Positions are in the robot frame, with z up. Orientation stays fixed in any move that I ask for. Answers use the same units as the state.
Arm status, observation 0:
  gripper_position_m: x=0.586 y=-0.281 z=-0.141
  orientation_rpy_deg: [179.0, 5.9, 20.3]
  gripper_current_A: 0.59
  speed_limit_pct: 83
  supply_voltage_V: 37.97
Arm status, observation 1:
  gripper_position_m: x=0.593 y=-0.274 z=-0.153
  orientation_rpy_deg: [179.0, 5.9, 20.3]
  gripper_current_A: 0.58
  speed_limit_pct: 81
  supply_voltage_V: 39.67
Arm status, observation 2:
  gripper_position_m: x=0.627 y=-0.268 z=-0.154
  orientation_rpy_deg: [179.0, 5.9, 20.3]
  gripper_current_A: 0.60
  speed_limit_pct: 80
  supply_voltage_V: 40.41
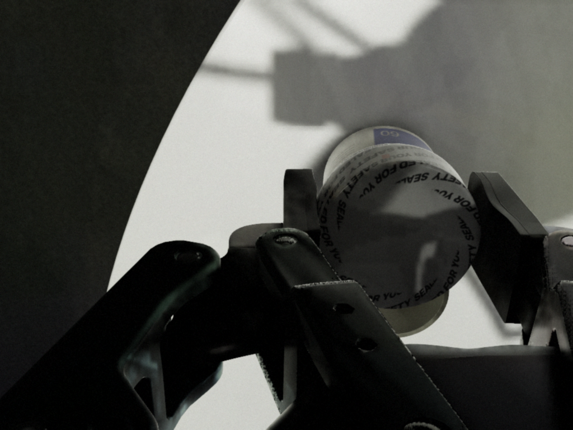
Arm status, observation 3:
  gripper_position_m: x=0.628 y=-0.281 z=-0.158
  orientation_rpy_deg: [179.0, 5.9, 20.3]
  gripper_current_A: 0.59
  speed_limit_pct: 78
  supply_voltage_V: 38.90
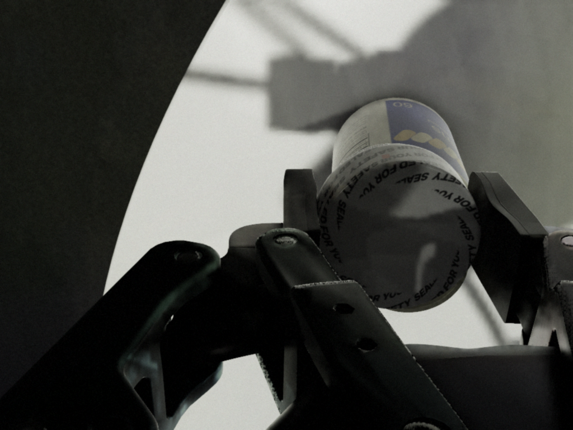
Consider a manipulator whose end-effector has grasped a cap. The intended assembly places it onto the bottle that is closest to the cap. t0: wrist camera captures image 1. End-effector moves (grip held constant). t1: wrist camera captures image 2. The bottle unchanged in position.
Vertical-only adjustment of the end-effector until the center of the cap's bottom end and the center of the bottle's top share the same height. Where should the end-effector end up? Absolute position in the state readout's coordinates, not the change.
x=0.628 y=-0.281 z=-0.162
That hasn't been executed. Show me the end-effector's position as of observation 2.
x=0.627 y=-0.268 z=-0.154
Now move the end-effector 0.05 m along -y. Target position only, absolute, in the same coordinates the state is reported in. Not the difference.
x=0.628 y=-0.331 z=-0.158
